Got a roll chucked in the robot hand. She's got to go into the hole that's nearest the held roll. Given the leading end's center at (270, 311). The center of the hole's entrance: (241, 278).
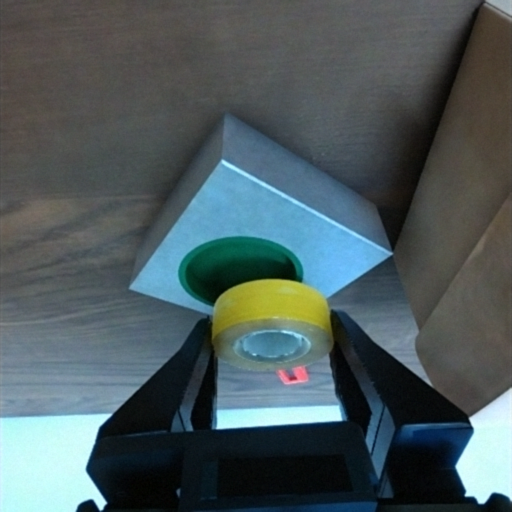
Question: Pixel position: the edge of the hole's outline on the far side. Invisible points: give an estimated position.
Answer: (243, 307)
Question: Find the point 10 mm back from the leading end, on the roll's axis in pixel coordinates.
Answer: (271, 329)
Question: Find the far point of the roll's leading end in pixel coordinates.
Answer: (269, 336)
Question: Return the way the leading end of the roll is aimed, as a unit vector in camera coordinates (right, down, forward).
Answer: [-0.01, -0.78, 0.63]
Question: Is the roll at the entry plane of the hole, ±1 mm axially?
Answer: No
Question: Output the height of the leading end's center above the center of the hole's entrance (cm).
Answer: 1.66
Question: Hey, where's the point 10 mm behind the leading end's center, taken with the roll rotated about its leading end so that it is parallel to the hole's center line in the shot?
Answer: (271, 329)
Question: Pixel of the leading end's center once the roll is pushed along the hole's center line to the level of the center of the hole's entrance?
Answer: (269, 283)
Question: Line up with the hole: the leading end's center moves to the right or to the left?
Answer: Left
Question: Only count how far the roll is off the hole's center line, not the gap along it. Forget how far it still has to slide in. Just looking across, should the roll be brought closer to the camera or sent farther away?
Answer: closer
